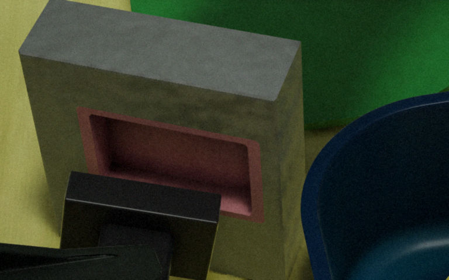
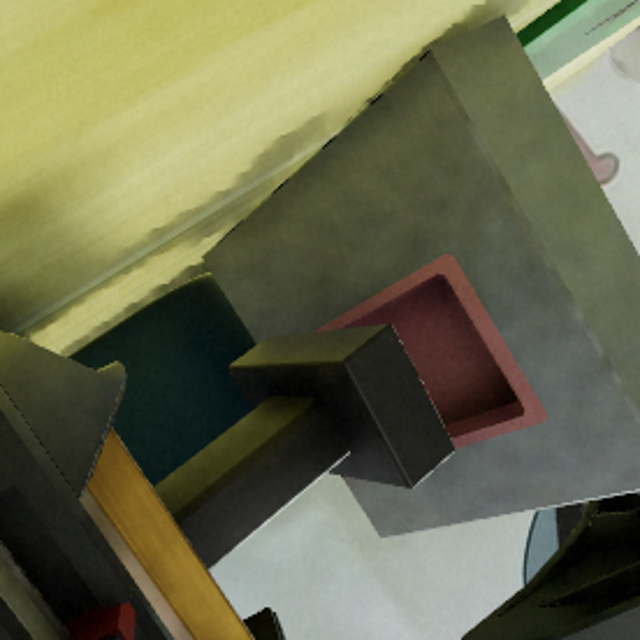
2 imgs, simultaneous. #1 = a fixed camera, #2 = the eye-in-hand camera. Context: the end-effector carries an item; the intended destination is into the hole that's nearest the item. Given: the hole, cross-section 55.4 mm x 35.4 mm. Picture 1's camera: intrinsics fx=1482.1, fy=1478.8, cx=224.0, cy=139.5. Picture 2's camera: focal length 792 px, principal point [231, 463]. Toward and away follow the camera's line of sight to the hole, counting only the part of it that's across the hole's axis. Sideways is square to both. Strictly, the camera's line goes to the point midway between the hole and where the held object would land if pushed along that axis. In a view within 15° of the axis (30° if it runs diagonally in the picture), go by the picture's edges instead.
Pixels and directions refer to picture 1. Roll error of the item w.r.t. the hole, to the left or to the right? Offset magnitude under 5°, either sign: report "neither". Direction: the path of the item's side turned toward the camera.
Right
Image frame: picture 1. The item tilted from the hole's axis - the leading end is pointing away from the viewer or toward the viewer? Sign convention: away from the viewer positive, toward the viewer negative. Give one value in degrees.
8
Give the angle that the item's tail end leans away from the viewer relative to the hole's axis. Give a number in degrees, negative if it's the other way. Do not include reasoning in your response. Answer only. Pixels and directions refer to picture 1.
-8
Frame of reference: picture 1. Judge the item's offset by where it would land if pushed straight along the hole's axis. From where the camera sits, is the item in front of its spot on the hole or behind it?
behind
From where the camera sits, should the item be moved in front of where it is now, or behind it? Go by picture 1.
in front
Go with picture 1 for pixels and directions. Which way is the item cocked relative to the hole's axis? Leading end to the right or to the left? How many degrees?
12° left
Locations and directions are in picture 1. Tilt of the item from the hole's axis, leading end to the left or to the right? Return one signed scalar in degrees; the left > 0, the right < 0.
12
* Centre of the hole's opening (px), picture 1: [171, 165]
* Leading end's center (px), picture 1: [141, 211]
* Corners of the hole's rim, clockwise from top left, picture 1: [88, 113], [247, 144], [252, 216], [101, 185]
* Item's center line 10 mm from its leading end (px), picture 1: [138, 233]
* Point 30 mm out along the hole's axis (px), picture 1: [140, 231]
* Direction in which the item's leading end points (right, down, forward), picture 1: [0.08, -0.69, 0.72]
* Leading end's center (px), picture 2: [354, 387]
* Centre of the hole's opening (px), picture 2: [396, 382]
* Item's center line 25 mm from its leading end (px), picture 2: [271, 453]
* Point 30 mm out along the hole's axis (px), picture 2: [319, 446]
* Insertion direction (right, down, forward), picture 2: [0.67, -0.52, 0.53]
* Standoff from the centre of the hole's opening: 16.8 mm
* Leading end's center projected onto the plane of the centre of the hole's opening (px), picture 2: [396, 353]
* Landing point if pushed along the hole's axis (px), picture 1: [159, 175]
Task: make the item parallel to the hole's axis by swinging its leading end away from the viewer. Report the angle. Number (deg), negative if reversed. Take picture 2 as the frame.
14
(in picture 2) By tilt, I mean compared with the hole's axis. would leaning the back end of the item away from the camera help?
no
